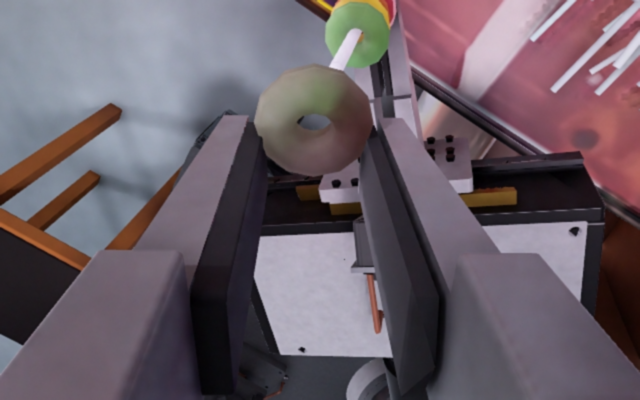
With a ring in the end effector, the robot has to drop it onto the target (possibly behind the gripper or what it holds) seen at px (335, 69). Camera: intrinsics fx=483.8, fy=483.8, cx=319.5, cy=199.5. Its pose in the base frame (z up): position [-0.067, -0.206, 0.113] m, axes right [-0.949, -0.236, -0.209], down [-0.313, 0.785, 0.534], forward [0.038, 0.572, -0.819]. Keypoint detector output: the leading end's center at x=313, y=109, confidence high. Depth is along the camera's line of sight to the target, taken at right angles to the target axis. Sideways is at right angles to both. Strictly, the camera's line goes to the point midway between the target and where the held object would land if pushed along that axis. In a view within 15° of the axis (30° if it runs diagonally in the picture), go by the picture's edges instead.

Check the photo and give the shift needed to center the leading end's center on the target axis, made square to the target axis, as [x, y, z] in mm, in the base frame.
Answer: [1.6, 5.0, 0.0]
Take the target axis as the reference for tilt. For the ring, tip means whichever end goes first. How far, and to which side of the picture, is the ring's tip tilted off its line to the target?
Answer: 15° to the left
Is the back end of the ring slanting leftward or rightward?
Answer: It slants rightward.
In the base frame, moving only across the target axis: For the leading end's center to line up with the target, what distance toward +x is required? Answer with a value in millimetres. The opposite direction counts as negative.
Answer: 1.6
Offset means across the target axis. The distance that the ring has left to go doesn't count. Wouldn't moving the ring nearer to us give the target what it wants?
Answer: No
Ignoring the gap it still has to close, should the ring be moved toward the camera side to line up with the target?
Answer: No
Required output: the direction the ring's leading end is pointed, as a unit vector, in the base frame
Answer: [0.25, -0.09, -0.96]
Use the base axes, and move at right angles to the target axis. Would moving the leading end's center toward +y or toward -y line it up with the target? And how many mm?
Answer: +y, 5.0 mm
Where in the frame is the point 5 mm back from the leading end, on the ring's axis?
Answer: x=313, y=126
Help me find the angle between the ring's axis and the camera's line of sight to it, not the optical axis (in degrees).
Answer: 31°
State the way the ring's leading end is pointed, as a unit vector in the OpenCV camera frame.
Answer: [-0.02, -0.67, 0.75]
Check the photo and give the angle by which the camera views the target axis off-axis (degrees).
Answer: 21°
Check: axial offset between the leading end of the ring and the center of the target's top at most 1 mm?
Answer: no
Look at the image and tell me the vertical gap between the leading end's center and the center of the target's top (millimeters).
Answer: 34.0 mm
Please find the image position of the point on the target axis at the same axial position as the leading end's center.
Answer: x=298, y=133
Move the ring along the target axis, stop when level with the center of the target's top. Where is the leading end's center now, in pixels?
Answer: x=347, y=50
